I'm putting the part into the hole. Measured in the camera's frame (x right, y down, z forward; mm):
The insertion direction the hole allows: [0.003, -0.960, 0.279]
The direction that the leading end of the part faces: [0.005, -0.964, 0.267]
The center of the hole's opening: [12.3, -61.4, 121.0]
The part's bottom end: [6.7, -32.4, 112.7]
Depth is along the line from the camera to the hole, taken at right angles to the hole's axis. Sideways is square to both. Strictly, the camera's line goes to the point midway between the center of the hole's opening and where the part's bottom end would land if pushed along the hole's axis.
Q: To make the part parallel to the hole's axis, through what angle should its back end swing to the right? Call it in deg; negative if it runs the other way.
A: 0
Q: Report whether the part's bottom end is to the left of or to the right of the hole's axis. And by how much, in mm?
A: Left, 5.5 mm
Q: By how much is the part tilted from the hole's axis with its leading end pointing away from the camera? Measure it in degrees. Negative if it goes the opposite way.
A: -1
